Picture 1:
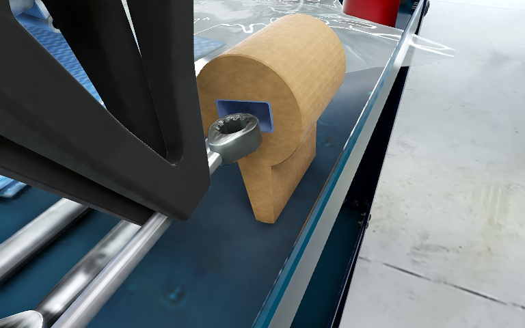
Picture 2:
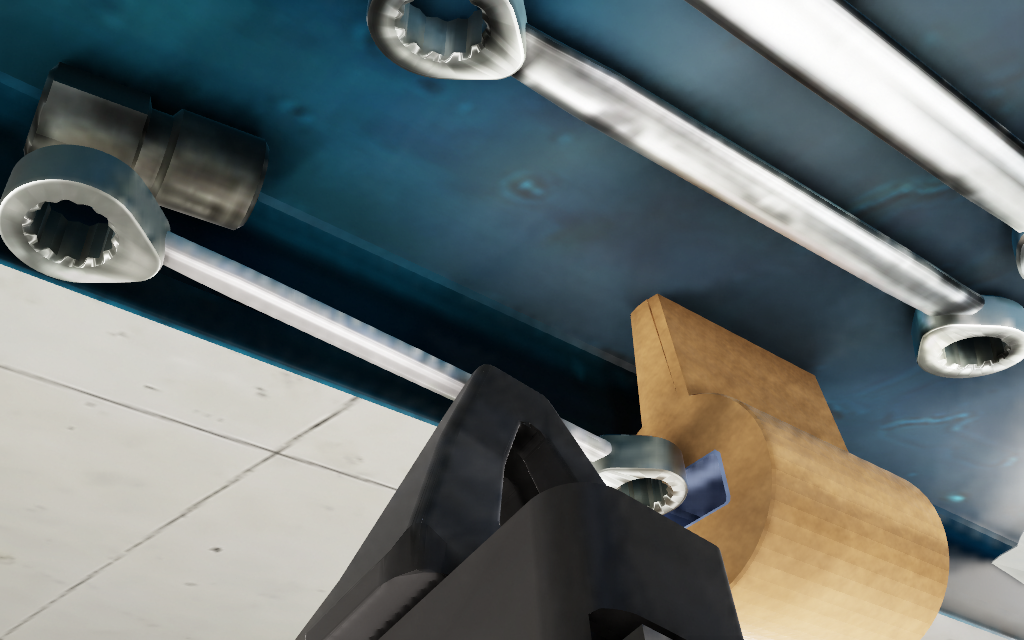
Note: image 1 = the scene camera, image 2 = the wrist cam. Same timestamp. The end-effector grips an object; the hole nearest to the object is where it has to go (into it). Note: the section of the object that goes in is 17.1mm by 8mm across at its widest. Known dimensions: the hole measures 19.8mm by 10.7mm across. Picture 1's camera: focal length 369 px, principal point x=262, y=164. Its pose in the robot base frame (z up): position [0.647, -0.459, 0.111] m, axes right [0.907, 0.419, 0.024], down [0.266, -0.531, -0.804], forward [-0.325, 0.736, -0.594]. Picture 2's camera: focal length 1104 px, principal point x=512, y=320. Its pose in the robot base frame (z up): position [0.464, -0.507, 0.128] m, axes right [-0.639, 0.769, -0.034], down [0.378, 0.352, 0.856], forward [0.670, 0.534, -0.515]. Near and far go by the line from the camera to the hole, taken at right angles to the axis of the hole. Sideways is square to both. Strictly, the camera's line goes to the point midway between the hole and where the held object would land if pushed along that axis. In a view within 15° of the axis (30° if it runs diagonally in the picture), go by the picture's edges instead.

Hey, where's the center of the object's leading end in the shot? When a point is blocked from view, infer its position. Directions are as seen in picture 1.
x=246, y=122

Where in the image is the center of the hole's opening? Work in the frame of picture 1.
x=244, y=115

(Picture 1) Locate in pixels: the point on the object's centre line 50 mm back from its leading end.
x=159, y=224

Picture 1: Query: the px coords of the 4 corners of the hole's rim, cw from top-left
x=217, y=100, x=268, y=102, x=272, y=131, x=223, y=127

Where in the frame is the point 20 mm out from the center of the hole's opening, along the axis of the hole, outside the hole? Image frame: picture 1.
x=214, y=144

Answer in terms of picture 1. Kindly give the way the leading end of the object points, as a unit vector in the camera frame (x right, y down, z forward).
[0.40, -0.59, 0.70]

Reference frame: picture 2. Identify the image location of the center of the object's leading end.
x=672, y=492

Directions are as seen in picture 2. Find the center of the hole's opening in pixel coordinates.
x=682, y=499

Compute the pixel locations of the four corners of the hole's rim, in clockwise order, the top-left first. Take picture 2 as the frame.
x=641, y=497, x=715, y=451, x=727, y=501, x=650, y=546

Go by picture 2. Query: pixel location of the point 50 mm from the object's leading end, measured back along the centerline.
x=460, y=395

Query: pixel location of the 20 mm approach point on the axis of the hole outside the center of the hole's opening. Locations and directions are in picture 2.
x=605, y=469

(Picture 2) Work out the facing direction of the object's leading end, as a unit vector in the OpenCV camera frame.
[0.78, 0.40, 0.48]

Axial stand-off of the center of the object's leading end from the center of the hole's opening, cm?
0.1 cm

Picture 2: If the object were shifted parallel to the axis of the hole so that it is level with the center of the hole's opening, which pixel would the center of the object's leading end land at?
x=676, y=494

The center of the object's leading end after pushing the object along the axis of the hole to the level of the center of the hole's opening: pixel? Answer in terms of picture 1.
x=248, y=120

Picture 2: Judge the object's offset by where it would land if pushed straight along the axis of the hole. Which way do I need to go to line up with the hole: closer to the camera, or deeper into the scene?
Closer to the camera.

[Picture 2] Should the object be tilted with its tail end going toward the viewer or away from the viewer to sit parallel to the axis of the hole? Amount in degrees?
toward, 3°

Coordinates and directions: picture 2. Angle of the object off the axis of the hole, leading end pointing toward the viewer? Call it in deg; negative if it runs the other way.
3

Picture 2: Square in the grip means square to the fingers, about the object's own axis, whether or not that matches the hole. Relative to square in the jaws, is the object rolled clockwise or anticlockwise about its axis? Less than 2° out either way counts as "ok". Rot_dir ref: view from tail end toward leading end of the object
clockwise
